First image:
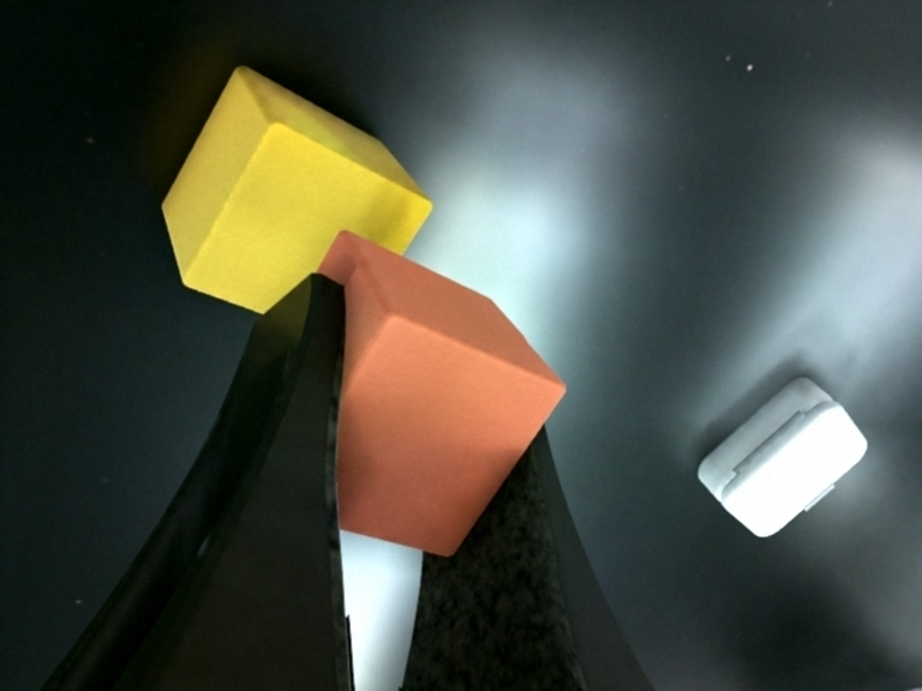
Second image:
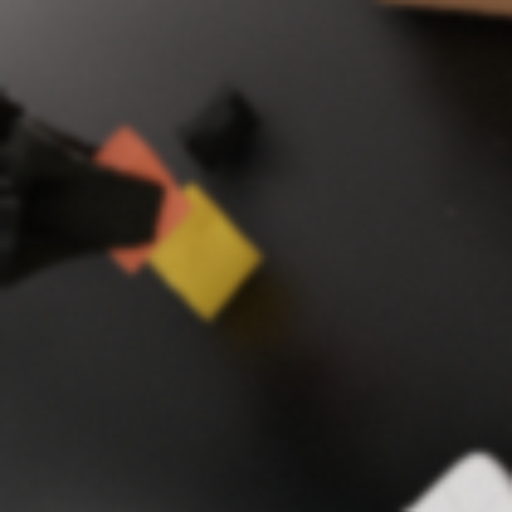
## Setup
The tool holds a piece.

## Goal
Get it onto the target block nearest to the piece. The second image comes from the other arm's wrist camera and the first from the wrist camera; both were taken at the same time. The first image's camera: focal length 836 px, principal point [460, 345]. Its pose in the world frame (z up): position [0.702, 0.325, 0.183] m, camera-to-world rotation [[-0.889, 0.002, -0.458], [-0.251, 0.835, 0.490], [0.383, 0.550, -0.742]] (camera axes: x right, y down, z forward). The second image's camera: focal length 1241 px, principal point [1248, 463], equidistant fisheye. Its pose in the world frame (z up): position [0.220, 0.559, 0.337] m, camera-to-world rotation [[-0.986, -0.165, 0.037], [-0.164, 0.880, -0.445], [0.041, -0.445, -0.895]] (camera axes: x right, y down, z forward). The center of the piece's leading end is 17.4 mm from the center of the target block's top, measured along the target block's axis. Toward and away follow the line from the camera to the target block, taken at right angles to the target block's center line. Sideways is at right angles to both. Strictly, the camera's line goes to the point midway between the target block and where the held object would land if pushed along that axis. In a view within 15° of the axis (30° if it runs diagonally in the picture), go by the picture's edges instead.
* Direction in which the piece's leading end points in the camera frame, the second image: [0.01, 0.53, 0.85]
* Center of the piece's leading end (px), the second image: [150, 228]

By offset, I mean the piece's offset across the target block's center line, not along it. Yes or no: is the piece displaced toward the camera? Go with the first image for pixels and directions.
No

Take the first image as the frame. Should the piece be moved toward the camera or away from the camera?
toward the camera
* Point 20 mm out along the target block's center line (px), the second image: [150, 198]

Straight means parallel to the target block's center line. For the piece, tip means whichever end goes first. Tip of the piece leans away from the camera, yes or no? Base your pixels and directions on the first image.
Yes
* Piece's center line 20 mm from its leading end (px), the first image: [405, 405]
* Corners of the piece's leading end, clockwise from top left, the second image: [169, 184], [194, 207], [132, 276], [109, 248]
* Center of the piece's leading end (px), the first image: [372, 346]
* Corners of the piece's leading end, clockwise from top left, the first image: [340, 225], [494, 298], [399, 447], [243, 396]
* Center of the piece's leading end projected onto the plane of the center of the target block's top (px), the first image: [345, 297]
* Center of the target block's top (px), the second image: [177, 228]

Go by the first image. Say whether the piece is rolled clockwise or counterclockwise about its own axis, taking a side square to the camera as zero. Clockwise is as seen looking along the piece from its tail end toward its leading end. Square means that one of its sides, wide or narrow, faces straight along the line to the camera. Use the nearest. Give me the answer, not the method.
Counterclockwise
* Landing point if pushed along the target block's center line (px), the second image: [175, 254]
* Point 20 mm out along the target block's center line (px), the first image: [343, 298]
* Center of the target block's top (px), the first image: [312, 242]
